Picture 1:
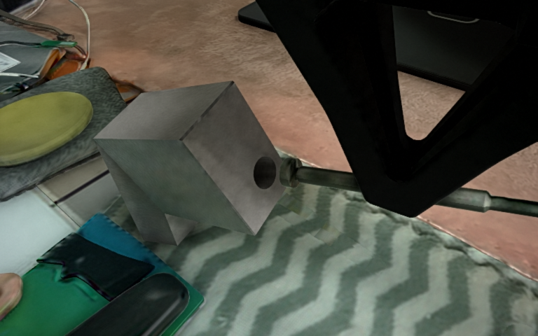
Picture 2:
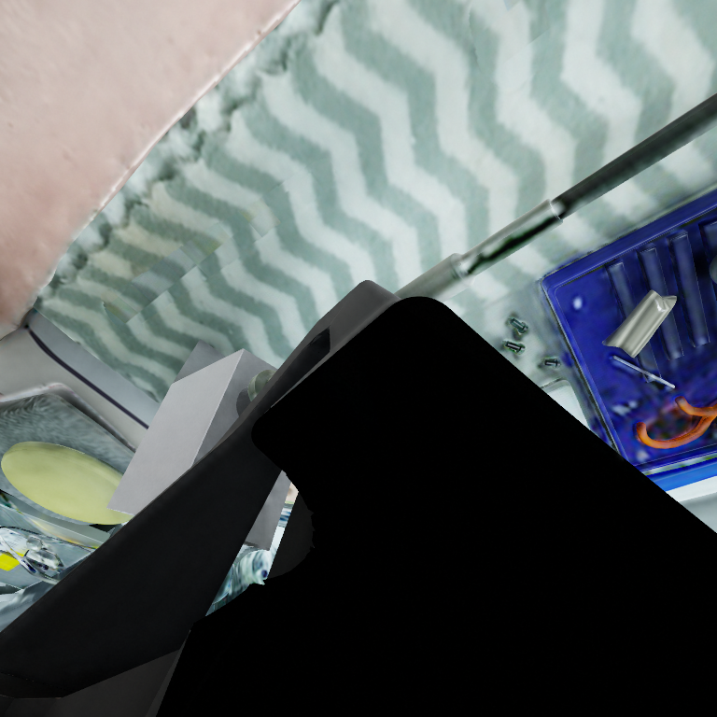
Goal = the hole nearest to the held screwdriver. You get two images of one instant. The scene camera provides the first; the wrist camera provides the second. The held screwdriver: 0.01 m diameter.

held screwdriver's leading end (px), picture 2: (264, 393)
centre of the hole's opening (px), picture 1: (265, 172)
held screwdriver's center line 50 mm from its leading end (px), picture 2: (416, 298)
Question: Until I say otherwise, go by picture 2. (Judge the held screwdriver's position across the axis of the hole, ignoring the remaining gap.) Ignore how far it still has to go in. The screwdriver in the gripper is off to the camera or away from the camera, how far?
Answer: To the camera, 1 mm.
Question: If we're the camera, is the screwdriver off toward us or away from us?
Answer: toward us
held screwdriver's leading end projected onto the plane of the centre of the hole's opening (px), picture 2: (251, 398)
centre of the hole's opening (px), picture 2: (256, 405)
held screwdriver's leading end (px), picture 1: (285, 171)
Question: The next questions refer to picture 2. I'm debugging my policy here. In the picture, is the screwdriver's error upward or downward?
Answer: Upward
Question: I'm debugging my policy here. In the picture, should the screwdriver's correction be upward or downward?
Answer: Downward
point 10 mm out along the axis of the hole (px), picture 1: (287, 174)
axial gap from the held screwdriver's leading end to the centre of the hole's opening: 7 mm
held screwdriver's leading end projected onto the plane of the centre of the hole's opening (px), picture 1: (270, 170)
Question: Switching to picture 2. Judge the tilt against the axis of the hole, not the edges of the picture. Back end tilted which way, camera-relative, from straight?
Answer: Away from the camera.
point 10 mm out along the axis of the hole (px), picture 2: (276, 400)
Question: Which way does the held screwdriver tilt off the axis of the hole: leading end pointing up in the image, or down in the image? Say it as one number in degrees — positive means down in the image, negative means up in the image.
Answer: 9.3
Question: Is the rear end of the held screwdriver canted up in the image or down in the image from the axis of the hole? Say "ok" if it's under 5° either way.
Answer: up
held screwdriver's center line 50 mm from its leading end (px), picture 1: (445, 195)
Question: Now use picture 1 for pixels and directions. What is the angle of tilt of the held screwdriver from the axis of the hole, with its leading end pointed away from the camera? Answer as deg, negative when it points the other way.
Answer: -9.3
